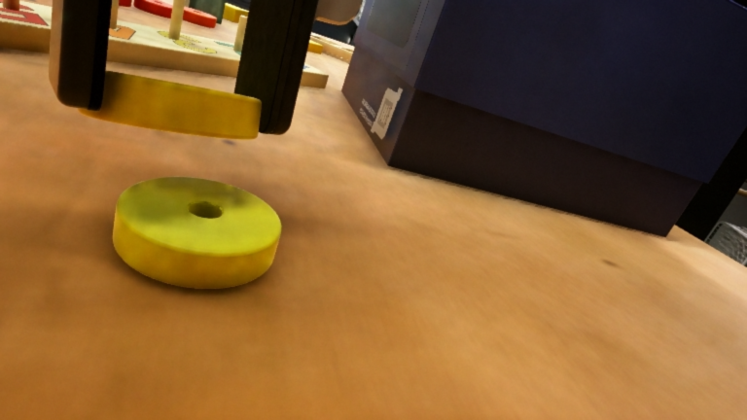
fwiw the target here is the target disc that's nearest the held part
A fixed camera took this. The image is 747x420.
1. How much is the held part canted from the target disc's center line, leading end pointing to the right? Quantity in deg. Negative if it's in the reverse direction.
4
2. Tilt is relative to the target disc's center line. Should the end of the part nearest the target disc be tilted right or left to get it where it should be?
left
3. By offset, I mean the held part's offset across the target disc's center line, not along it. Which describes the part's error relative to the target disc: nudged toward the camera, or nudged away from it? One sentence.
It's nudged away from the camera.
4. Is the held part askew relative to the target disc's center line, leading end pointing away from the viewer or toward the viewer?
toward
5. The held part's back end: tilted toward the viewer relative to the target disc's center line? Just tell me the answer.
no
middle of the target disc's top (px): [205, 209]
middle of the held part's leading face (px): [174, 126]
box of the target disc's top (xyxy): [116, 174, 281, 253]
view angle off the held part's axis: 86 degrees
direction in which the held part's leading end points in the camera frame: [-0.17, 0.97, 0.18]
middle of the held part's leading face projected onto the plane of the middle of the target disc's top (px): [164, 186]
